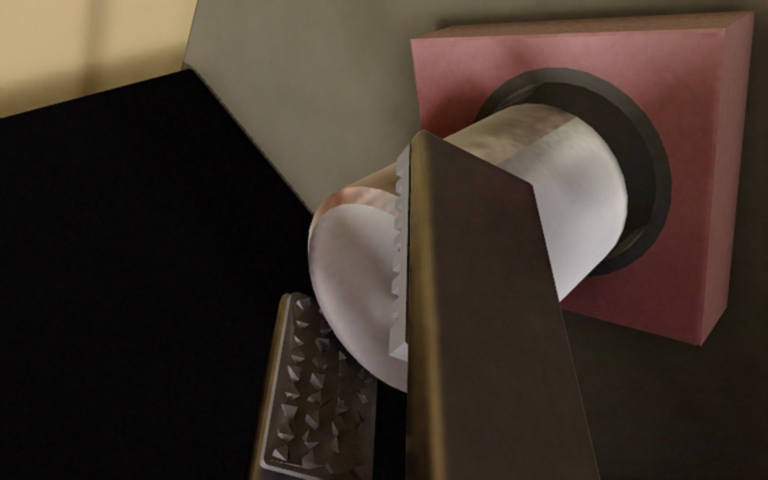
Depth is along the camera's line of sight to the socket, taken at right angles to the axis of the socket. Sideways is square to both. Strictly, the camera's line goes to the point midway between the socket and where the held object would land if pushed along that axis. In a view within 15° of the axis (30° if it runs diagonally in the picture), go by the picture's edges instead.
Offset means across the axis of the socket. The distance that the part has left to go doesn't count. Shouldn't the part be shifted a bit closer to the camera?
Yes
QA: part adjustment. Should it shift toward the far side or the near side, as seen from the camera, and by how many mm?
Near side, 5.7 mm
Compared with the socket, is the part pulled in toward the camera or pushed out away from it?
Pushed out
